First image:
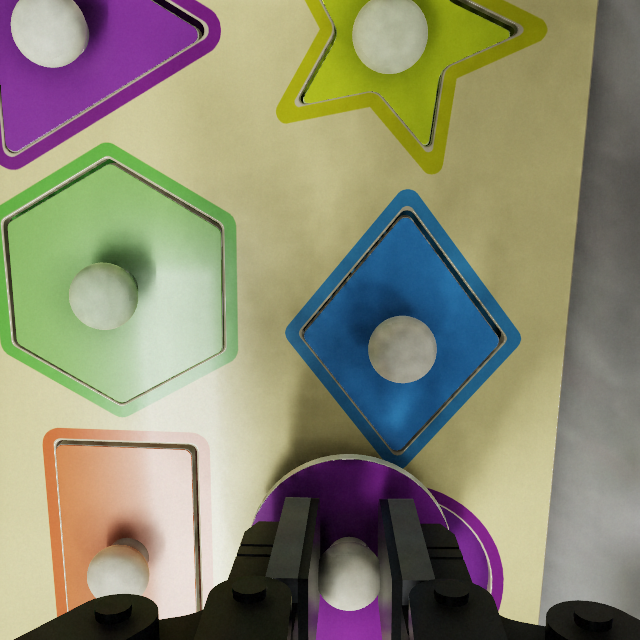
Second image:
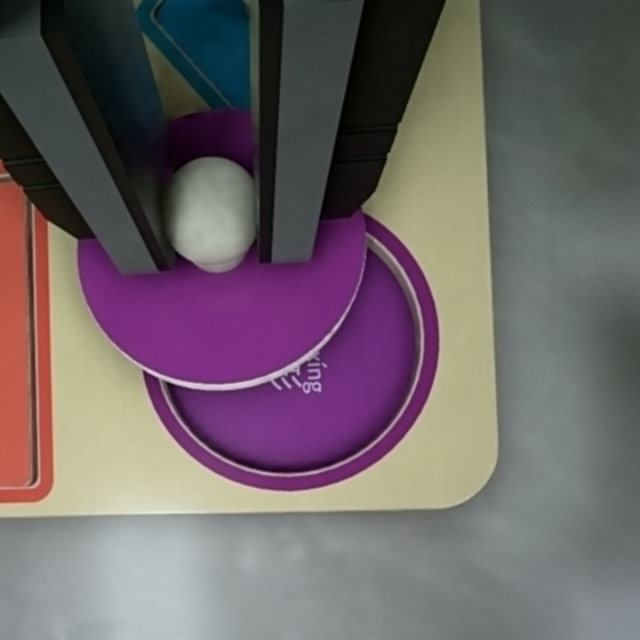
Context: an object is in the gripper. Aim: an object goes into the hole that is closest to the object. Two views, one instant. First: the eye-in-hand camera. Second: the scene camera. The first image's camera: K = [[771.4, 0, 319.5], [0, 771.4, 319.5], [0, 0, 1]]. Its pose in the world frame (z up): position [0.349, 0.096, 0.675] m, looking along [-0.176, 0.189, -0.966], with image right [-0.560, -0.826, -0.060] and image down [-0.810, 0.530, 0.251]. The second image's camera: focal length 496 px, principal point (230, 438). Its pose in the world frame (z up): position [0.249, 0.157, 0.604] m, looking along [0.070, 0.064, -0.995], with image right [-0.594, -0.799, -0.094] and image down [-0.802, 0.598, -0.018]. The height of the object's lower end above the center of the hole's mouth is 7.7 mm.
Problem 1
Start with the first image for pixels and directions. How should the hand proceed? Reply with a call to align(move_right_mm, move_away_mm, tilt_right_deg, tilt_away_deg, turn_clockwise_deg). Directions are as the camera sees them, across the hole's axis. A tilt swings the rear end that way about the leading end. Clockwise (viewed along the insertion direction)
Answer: align(9.1, 12.7, -1, 5, 0)
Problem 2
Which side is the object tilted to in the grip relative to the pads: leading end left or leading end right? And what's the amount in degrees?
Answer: right, 1°
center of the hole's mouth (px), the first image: (392, 583)
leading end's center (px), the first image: (349, 550)
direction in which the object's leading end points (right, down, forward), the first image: [0.05, -0.16, 0.99]
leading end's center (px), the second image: (220, 253)
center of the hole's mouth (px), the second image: (285, 342)
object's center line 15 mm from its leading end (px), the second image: (207, 193)
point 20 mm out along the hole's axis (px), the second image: (288, 307)
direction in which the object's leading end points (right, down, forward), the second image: [0.08, 0.11, 0.99]
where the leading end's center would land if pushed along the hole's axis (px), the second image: (225, 271)
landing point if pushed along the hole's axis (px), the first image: (350, 531)
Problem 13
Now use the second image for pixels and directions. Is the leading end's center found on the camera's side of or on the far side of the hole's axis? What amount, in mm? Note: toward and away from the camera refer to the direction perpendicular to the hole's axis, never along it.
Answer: far side, 13.4 mm
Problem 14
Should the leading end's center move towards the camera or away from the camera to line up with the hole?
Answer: towards
